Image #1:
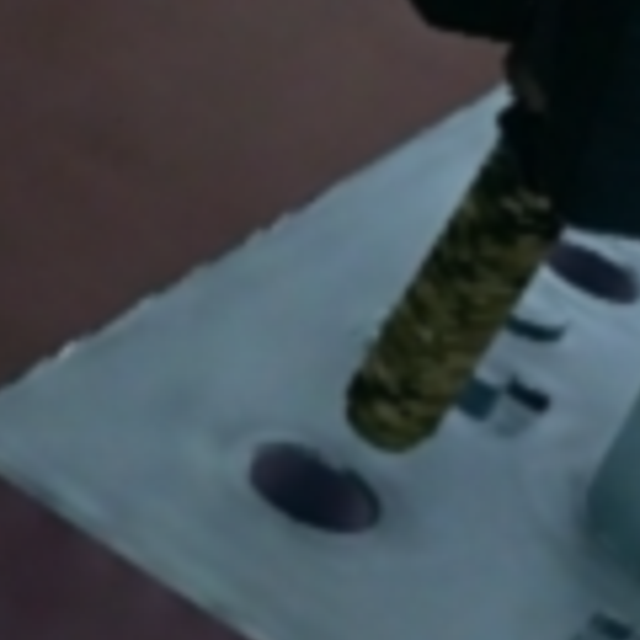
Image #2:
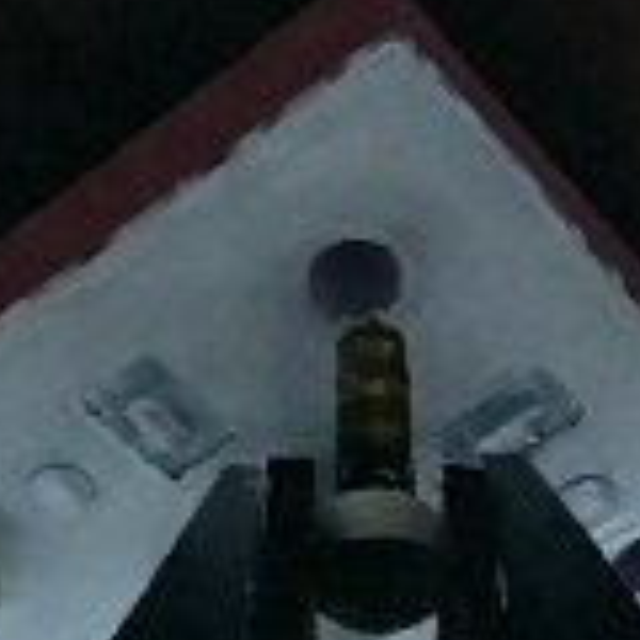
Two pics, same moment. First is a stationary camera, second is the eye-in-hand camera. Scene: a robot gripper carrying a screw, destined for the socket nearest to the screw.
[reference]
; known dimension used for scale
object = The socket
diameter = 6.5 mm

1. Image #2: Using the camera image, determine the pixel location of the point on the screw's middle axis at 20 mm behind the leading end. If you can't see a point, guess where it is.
(376, 534)
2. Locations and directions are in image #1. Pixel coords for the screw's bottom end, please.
(378, 429)
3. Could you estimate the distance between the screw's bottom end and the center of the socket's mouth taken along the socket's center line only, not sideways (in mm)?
3.3 mm
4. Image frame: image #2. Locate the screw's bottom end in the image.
(370, 337)
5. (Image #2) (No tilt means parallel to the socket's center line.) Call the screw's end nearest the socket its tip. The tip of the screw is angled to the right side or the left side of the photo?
It is angled to the right side.
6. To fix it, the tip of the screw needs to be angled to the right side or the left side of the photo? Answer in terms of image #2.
It needs to be angled to the left side.
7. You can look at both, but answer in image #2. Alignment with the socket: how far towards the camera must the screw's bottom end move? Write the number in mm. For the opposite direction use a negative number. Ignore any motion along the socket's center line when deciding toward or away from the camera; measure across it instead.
+2.8
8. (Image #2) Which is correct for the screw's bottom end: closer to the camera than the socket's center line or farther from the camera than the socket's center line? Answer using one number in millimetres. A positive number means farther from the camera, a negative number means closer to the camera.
+2.8
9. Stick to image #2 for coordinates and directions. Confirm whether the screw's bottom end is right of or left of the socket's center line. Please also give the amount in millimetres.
Right, 0.3 mm
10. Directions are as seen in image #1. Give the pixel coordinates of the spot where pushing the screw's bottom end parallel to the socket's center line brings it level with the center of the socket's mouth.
(351, 481)
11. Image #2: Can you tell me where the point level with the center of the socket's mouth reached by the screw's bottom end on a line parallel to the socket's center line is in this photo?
(364, 311)
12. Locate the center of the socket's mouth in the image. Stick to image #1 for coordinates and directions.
(312, 487)
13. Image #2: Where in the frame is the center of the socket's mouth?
(353, 281)
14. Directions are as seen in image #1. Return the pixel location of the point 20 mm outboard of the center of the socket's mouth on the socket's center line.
(483, 140)
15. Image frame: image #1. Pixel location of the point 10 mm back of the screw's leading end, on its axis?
(474, 275)
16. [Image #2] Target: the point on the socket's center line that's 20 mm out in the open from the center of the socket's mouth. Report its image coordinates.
(393, 462)
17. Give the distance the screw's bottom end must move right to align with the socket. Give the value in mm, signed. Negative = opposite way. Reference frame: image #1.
-1.6
